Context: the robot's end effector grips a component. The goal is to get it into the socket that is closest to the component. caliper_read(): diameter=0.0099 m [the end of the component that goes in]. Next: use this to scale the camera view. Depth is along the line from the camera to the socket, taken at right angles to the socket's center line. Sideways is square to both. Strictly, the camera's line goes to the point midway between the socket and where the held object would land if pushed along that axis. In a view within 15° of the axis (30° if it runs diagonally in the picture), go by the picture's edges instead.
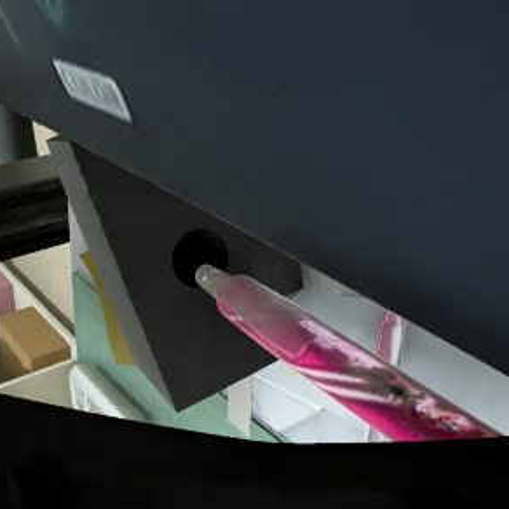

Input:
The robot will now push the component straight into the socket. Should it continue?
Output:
No. Tilt the component's rear end 3 deg toward the top of the picture and 7 deg to the near side, pivoting on its leading end. Shift the component 3 mm toward the top of the picture and 3 mm to the far side. Then slide it straight in.
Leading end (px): (205, 274)
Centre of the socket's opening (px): (200, 258)
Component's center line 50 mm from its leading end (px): (336, 364)
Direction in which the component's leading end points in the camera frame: [-0.42, -0.27, 0.87]
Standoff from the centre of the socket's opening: 13 mm
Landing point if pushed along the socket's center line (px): (186, 264)
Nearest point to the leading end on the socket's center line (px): (220, 268)
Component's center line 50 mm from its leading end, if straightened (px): (321, 338)
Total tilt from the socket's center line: 7 deg
